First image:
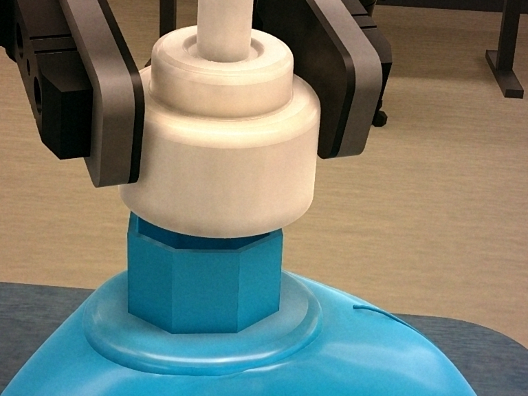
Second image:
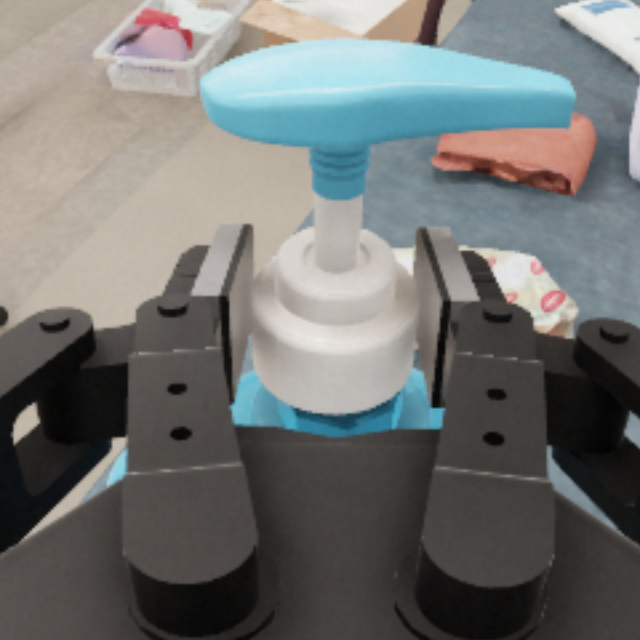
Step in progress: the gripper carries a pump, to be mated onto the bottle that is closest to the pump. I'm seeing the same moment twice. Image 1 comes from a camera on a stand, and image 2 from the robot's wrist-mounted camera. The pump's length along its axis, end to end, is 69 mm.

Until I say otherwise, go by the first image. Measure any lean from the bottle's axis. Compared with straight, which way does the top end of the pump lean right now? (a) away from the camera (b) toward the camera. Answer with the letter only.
b
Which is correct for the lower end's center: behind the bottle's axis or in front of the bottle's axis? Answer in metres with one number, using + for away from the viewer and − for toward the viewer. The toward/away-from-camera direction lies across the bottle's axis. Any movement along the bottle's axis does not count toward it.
0.000
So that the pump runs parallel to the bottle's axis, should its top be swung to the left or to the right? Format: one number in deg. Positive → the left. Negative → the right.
1
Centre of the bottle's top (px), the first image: (205, 220)
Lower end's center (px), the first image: (216, 186)
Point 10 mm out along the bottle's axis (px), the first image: (206, 169)
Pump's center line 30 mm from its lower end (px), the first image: (224, 30)
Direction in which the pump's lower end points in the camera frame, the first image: [-0.07, 0.86, 0.50]
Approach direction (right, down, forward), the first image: [-0.04, 0.93, 0.37]
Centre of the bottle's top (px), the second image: (341, 374)
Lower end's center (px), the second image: (333, 353)
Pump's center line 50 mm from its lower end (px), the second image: (339, 153)
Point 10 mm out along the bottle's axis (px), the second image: (341, 347)
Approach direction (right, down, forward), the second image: [0.02, 0.70, 0.71]
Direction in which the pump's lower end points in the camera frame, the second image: [-0.01, 0.79, 0.61]
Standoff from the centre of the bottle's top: 0.007 m
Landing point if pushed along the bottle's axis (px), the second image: (333, 372)
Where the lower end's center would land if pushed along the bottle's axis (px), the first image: (215, 220)
